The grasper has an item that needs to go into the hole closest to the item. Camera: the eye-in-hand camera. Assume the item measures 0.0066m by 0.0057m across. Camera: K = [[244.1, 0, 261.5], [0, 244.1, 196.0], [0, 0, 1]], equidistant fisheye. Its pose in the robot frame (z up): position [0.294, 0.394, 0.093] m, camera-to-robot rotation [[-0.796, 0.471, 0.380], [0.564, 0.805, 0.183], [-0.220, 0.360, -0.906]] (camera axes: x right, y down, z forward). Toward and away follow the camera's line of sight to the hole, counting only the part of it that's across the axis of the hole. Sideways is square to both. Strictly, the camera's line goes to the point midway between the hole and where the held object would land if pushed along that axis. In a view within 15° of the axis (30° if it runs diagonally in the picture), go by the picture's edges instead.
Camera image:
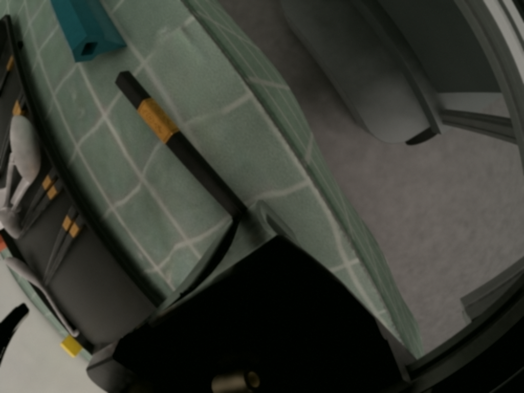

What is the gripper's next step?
Tilt the item's back end 6 deg to the left, pivoting on its leading end. Move the item 6.2 mm to the left and 6.6 mm further from the camera. Then slide it straight in.
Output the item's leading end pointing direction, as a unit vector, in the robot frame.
[0.10, -0.99, 0.04]
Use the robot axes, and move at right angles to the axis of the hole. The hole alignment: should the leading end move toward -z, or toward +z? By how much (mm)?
1.6 mm -z
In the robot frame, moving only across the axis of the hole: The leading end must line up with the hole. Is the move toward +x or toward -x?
+x
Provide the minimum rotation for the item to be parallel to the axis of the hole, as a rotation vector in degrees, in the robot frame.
[2, 0, -6]
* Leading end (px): (121, 75)
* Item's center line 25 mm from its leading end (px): (155, 116)
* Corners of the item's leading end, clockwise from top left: (119, 70), (129, 69), (123, 80), (113, 82)
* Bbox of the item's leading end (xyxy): [113, 69, 129, 82]
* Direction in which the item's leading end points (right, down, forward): [-0.65, -0.74, -0.18]
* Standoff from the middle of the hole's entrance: 29.1 mm
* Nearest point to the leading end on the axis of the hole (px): (112, 90)
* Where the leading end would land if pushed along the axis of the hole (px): (96, 33)
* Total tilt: 6 deg
